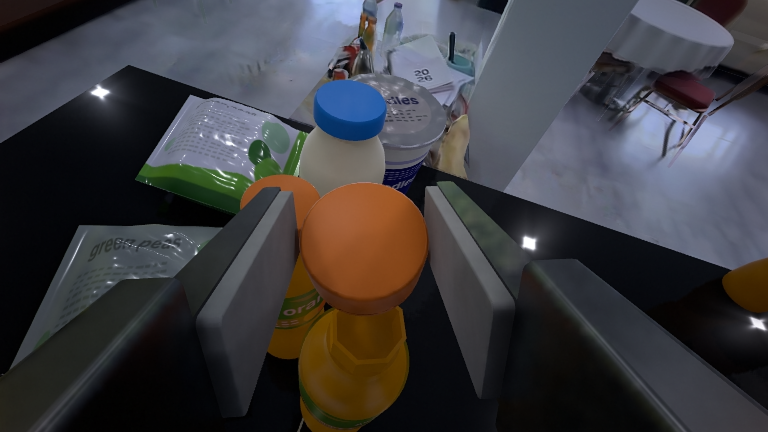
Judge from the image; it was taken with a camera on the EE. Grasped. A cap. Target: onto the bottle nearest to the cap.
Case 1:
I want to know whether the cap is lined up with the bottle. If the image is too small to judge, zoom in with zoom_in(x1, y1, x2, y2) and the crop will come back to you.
zoom_in(220, 202, 450, 432)
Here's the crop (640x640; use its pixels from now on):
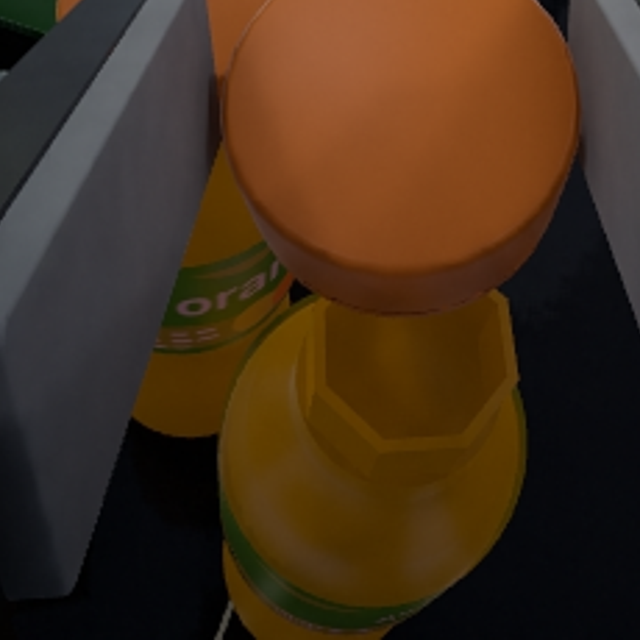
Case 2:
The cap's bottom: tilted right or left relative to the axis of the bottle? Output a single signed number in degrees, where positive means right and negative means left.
5
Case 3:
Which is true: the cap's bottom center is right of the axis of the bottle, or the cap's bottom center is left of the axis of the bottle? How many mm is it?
8.3 mm left
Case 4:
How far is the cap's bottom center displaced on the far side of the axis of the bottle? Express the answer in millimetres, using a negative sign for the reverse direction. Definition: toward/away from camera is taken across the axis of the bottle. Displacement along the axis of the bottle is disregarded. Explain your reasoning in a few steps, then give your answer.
Bottom at [404, 160], bottle at [415, 342]
Gap along the axis ≈ 29.2 mm
Pushed straight on, it lands at [371, 272]
Its miss has a component of 49.9 px farther from the camera
Scale that way ≈ 7.61 px/mm
Offset = 49.9 / 7.61 = 6.6 mm
So: 6.6
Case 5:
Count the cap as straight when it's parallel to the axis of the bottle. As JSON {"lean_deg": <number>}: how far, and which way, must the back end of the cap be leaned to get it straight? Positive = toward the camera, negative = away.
{"lean_deg": -13}
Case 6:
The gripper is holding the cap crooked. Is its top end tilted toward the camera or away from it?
toward
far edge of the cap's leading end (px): [452, 29]
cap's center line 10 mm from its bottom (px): [403, 124]
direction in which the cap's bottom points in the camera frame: [-0.04, 0.45, 0.89]
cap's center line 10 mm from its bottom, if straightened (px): [419, 108]
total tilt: 14 degrees
